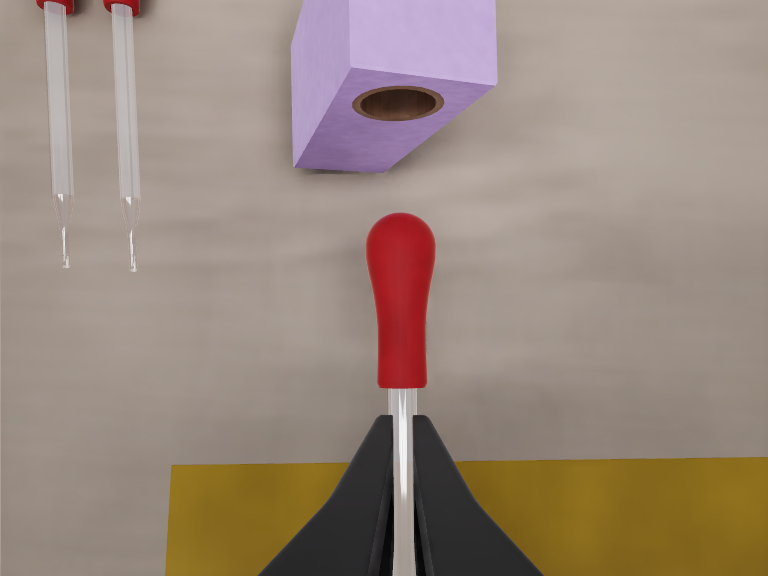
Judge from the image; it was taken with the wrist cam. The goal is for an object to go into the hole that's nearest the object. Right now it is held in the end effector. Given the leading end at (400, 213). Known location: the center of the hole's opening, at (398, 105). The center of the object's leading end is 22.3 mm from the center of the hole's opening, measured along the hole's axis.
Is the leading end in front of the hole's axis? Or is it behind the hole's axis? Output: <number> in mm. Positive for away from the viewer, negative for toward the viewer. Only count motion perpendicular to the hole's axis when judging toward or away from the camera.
4.7
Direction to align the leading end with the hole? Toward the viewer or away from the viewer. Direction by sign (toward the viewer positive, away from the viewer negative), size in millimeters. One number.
4.7
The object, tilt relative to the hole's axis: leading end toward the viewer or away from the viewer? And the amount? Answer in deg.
Away, 7°
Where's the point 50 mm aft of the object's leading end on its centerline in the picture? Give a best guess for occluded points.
(403, 448)
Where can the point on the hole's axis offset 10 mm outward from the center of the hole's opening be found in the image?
(399, 151)
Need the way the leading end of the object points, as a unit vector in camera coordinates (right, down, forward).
[-0.01, -0.99, 0.14]
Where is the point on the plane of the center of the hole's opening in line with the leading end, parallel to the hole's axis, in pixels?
(397, 113)
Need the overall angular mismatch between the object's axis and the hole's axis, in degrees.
7°
